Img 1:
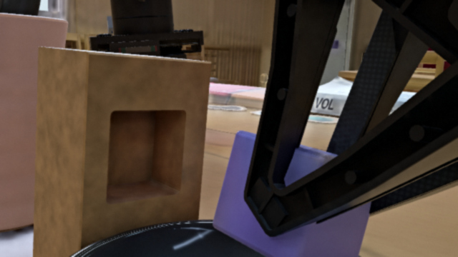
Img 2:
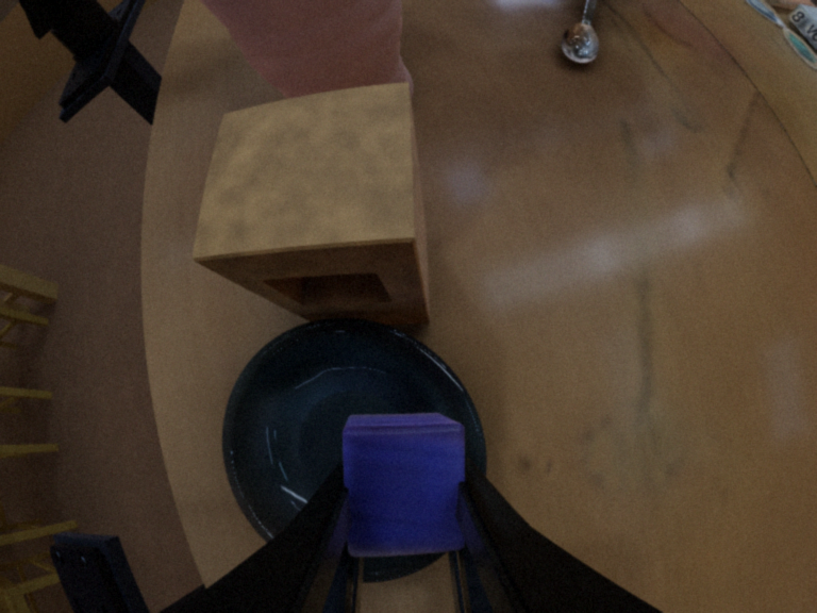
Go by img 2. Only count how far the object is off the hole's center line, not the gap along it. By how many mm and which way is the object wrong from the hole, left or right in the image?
16.6 mm right
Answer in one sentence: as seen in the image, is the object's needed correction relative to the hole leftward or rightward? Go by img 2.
Its needed correction is leftward.
